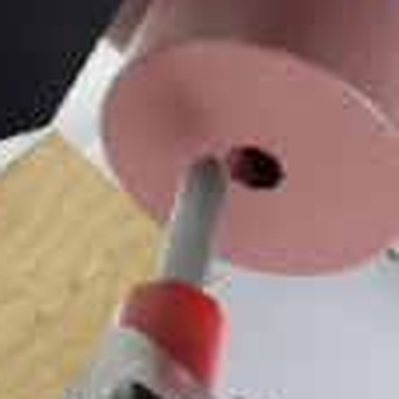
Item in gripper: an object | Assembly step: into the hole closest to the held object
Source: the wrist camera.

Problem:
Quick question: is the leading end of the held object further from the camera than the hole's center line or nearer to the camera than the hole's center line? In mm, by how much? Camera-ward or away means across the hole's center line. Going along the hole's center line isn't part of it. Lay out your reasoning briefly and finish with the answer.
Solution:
Leading end at [210, 162], hole at [253, 168]
Gap along the axis ≈ 4.6 mm
Pushed straight in, it lands at [218, 142]
Its miss has a component of 10.3 px nearer to the camera
Scale that way ≈ 4.05 px/mm
Offset = 10.3 / 4.05 = 2.5 mm
=> nearer, 2.5 mm
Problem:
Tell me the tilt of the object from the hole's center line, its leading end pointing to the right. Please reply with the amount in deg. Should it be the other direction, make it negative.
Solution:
-7
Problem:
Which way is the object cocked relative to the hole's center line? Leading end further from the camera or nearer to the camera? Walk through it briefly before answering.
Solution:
If it were straight, the object would be seen about 50° from end-on
It's seen about 39° from end-on
Its tail end leans 50 - 39 = 11° nearer to the camera, so its leading end points further from the camera
=> further
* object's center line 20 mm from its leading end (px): [190, 244]
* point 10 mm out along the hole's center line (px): [235, 212]
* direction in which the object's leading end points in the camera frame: [0.11, -0.63, 0.77]
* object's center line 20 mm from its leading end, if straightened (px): [169, 254]
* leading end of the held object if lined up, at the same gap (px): [245, 188]
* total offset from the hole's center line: 7.2 mm
